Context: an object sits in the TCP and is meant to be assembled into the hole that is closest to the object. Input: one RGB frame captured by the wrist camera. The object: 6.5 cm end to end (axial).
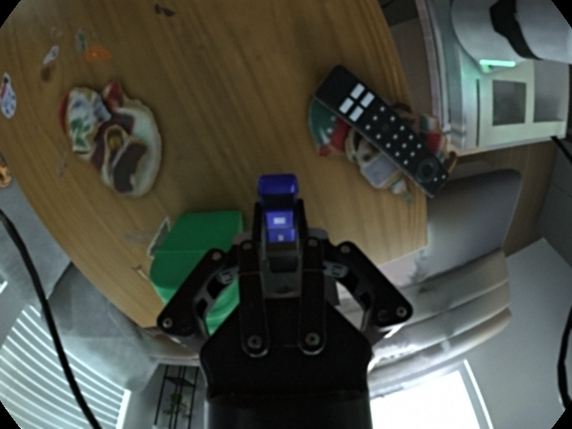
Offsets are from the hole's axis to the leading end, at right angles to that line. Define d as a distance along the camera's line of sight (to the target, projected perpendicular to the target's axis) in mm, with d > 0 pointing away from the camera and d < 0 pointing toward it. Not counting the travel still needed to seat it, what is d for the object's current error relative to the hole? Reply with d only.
2.4

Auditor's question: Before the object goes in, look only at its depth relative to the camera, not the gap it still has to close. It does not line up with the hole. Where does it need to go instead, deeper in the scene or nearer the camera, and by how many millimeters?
Nearer the camera, 2.4 mm

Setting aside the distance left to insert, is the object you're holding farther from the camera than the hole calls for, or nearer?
Farther

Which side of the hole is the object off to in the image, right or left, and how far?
Left, 1.7 mm
